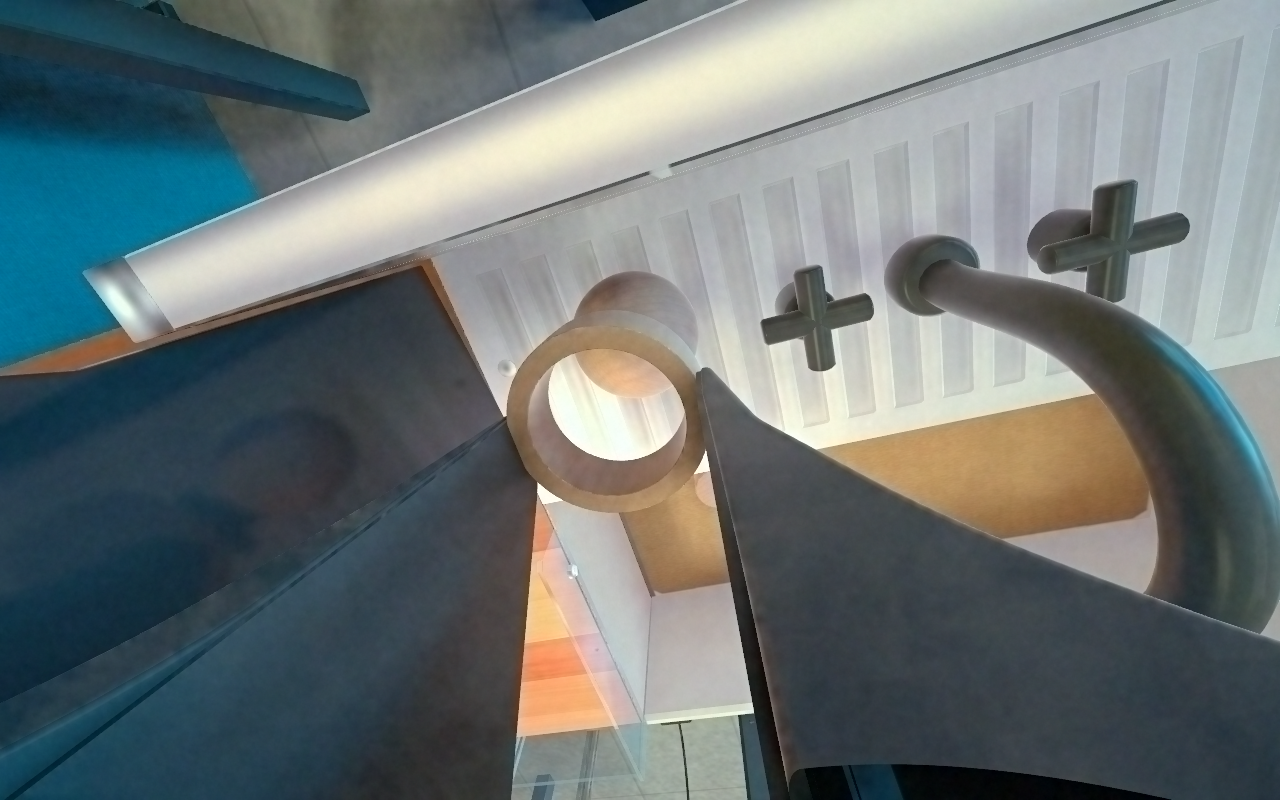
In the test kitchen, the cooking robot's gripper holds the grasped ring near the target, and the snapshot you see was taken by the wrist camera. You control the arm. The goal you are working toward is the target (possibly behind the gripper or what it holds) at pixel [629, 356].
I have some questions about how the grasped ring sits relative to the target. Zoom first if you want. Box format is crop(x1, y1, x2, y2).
crop(500, 260, 750, 510)
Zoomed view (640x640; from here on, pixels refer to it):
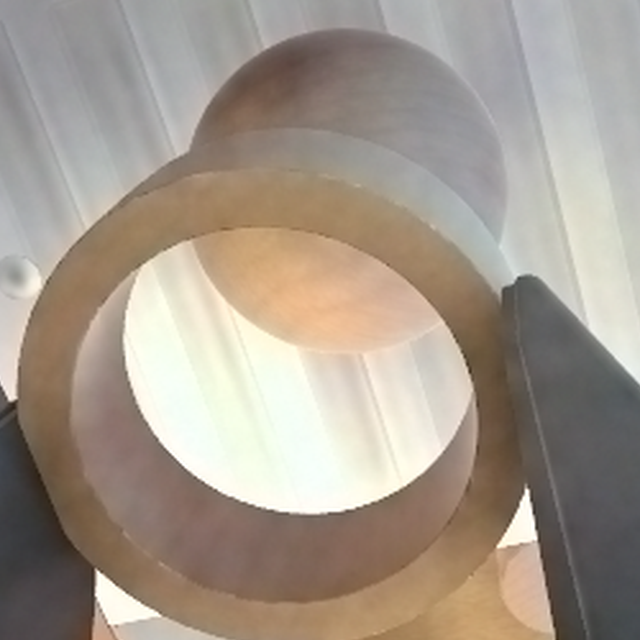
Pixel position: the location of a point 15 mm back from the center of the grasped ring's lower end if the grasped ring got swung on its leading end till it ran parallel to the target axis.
(275, 434)
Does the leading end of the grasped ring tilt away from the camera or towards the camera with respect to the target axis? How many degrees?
Away, 3 deg
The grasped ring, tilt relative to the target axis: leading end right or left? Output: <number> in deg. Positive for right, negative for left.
2
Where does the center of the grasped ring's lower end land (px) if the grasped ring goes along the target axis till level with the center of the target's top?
(329, 251)
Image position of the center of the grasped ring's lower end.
(298, 355)
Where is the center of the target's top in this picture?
(330, 246)
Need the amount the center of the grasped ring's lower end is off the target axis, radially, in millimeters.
0.6 mm
